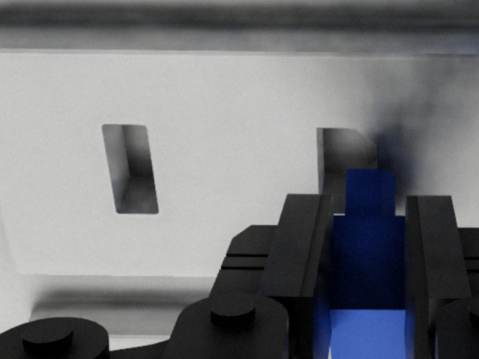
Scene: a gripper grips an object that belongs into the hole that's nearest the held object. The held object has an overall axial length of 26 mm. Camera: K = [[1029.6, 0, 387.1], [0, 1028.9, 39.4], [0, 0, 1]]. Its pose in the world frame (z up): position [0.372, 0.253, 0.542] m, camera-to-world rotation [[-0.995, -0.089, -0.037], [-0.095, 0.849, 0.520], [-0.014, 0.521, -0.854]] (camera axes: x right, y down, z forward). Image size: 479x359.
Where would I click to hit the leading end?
(372,196)
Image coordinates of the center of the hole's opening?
(347,172)
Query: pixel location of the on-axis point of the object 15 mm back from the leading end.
(370,275)
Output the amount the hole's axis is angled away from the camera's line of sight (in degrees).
39
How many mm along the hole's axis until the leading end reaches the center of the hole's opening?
2.9 mm
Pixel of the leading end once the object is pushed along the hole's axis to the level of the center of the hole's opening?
(372,185)
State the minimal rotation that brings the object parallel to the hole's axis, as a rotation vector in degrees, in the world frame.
[17, 2, 0]
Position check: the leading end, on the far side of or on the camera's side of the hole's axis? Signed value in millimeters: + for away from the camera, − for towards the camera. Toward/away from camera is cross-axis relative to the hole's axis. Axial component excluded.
2.5
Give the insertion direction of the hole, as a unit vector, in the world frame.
[0.00, 0.00, -1.00]
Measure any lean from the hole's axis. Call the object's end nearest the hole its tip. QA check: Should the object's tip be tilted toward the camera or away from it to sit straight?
The tip should be tilted 17° away from the camera.
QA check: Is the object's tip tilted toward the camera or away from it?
The tip is tilted 17° toward the camera.
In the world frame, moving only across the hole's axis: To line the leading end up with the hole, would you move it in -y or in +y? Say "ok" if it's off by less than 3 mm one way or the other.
ok
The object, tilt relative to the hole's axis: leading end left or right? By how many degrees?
1° left
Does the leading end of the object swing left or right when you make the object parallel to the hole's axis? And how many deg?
1° right
